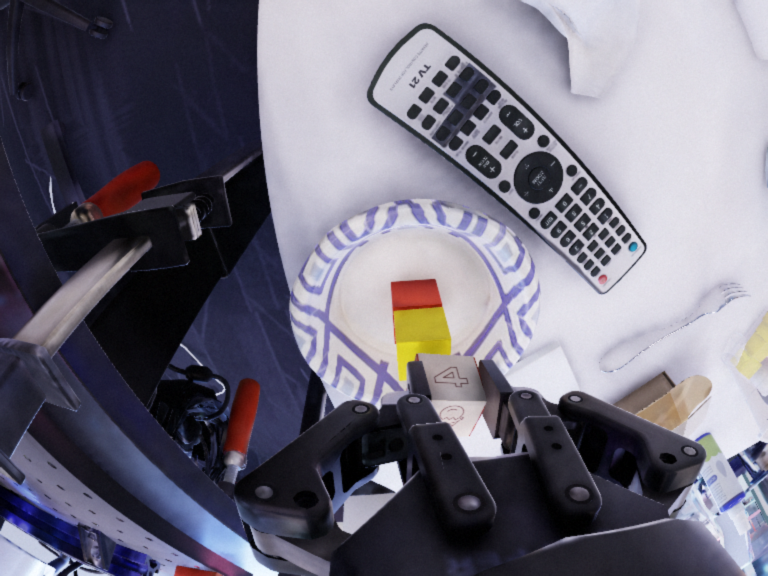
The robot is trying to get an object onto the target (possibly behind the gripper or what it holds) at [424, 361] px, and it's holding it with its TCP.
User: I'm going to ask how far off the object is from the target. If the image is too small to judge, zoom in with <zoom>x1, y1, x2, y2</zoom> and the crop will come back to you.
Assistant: <zoom>370, 280, 520, 430</zoom>
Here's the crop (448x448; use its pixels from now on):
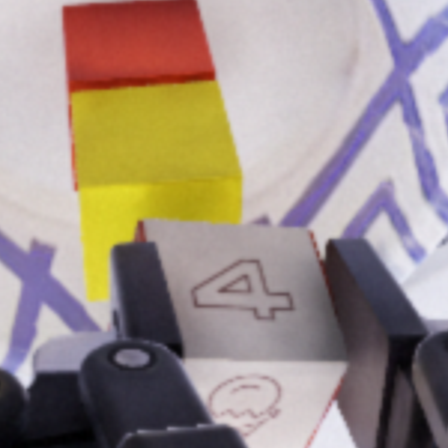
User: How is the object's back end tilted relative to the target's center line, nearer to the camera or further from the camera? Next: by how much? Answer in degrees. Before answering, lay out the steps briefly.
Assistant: If it were straight, the object would be seen about 47° from end-on
It's seen about 48° from end-on
Its back end leans 48 - 47 = 1° further from the camera, so its leading end points nearer to the camera
Final answer: 1 degree further
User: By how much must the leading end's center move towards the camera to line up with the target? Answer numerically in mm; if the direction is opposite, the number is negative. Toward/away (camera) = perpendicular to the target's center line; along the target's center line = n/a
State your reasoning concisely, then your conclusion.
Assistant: Leading end at (206, 281), target at (162, 243)
Gap along the axis ≈ 14.9 mm
Pushed straight on, it lands at (195, 221)
Its miss has a component of 15.4 px nearer to the camera
Scale that way ≈ 3.95 px/mm
Offset = 15.4 / 3.95 = 3.9 mm
Final answer: -3.9
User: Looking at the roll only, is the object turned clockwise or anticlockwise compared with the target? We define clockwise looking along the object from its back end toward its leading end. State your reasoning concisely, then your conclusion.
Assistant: Across its leading end, its midline runs from (121, 276) to (288, 285)
Matched to the target, that would run from (119, 290) to (291, 271)
So it's rolled about 13° clockwise
Final answer: Clockwise
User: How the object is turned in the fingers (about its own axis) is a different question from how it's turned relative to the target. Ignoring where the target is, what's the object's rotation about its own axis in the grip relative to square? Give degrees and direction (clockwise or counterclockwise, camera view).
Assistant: 8° clockwise
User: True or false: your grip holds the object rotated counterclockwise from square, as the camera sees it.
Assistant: False
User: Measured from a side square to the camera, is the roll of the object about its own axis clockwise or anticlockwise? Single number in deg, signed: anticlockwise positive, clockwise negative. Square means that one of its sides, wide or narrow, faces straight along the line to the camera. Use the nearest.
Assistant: -22
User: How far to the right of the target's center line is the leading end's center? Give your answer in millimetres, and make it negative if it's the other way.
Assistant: 6.4
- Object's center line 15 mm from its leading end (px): (220, 349)
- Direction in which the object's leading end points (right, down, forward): [-0.04, -0.55, 0.84]
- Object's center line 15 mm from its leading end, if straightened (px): (218, 348)
